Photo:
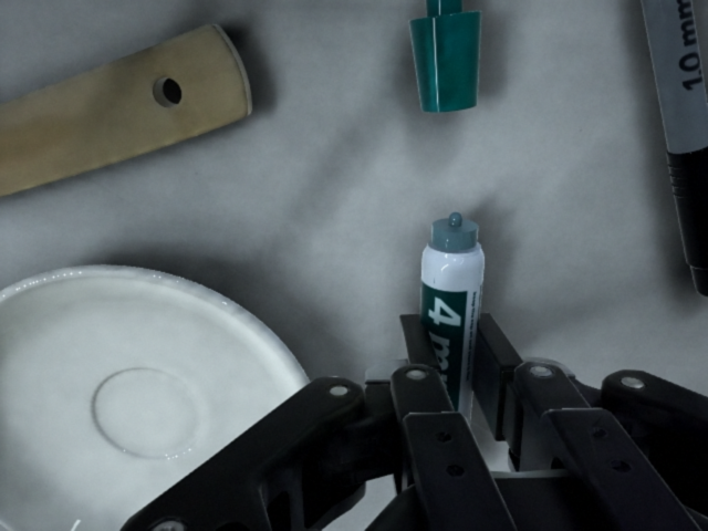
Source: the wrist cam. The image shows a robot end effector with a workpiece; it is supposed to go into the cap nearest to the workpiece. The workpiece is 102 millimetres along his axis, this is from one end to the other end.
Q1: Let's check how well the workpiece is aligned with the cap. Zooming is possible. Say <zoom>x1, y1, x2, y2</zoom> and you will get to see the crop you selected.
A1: <zoom>310, 10, 690, 390</zoom>
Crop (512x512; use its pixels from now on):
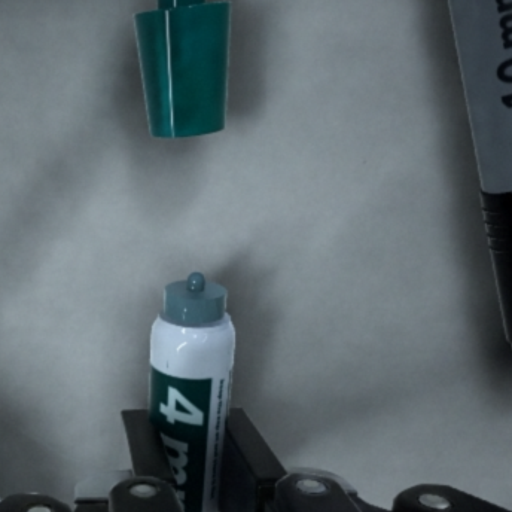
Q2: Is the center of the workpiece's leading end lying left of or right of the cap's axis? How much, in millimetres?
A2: 0 mm
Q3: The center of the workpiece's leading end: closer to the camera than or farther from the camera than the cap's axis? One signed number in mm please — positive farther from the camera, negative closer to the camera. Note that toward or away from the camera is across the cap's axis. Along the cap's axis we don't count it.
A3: -7
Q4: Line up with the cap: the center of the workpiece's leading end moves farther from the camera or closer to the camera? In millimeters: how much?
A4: 7 mm farther
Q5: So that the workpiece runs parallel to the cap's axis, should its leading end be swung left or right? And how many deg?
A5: 6° left
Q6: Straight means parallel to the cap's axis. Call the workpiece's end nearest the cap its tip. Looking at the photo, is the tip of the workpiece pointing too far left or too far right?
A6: It's pointing too far right.
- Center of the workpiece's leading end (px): (196, 271)
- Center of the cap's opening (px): (187, 131)
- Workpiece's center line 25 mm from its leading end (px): (189, 382)
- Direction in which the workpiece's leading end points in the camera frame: [-0.01, -0.92, -0.39]
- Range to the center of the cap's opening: 15.3 cm
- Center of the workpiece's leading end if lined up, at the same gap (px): (193, 261)
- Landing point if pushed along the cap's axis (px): (190, 136)
